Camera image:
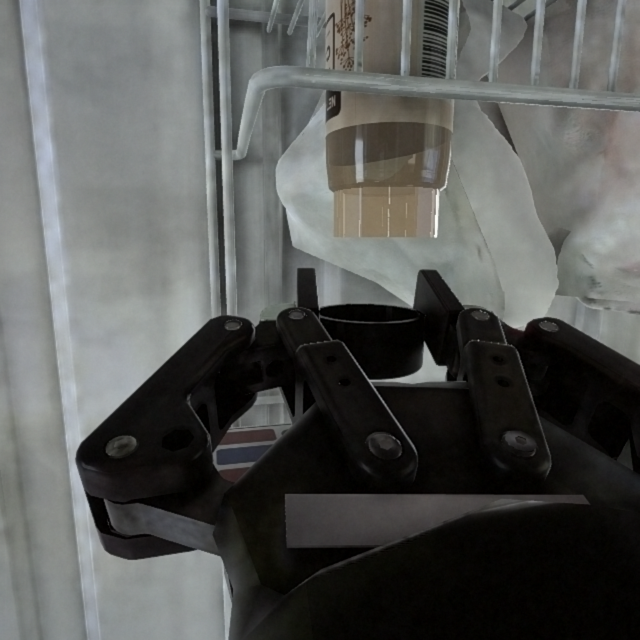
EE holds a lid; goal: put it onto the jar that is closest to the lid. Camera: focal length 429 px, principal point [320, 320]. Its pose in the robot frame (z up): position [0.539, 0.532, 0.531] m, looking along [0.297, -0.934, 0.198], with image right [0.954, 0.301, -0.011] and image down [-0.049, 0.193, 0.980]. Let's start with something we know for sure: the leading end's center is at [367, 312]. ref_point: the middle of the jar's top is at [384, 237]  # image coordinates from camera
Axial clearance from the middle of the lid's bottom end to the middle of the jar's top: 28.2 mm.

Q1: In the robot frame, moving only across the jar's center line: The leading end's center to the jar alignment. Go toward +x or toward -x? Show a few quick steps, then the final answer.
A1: Move to the right ≈ 5.4 mm, along [0.91, 0.42, 0.00]
Move away from the viewer ≈ 0.9 mm, along [0.42, -0.91, 0.00]
x: 5.4 × 0.91 + 0.9 × 0.42 = 5.3 mm
Final answer: +x
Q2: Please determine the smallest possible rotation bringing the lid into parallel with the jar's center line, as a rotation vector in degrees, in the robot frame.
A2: [0, 0, 0]
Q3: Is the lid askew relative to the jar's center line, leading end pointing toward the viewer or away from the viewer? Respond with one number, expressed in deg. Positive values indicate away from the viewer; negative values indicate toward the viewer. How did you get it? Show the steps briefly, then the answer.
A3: Leading end at [367, 312]
20 mm back along its center line: [365, 361]
If it were straight, that would be at [365, 361]
The difference has a component of 0.1 px toward the viewer
At about 0.74 px/mm, that's 0.1 / 0.74 = 0.1 mm
Its back end leans asin(0.1 / 20) = 0° that way
Final answer: 0
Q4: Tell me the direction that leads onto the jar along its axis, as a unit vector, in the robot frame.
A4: [0.00, 0.00, -1.00]
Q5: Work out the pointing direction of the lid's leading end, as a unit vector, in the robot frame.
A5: [0.00, -0.01, -1.00]
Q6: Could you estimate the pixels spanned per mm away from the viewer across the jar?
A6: 0.0
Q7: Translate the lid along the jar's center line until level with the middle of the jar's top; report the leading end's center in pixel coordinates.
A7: [369, 237]
